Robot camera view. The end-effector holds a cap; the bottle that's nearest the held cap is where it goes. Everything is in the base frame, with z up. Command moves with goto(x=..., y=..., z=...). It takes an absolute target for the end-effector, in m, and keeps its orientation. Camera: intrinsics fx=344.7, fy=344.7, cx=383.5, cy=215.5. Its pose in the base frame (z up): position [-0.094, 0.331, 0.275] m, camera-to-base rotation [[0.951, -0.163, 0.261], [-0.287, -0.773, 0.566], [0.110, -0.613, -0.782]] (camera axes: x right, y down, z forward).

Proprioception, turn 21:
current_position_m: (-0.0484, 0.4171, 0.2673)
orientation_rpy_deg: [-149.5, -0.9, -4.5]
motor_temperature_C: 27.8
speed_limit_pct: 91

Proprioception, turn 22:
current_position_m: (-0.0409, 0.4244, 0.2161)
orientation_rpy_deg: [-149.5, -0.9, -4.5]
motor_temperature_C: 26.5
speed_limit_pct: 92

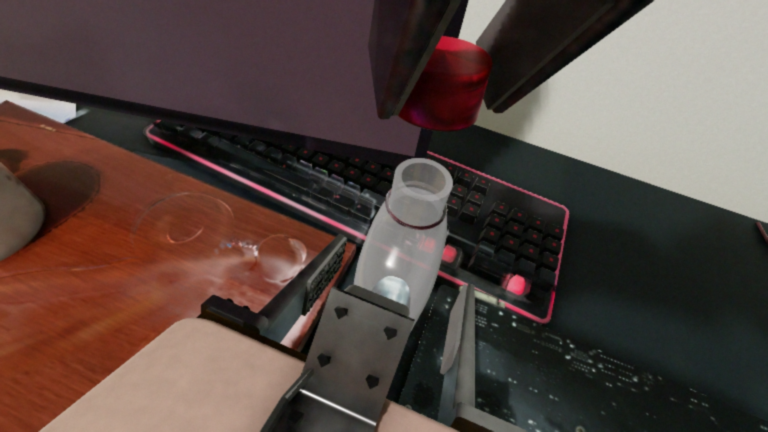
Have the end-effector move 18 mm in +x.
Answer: goto(x=-0.0229, y=0.4244, z=0.2161)
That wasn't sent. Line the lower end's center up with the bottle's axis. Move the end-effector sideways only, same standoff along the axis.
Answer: goto(x=-0.0380, y=0.4233, z=0.2161)
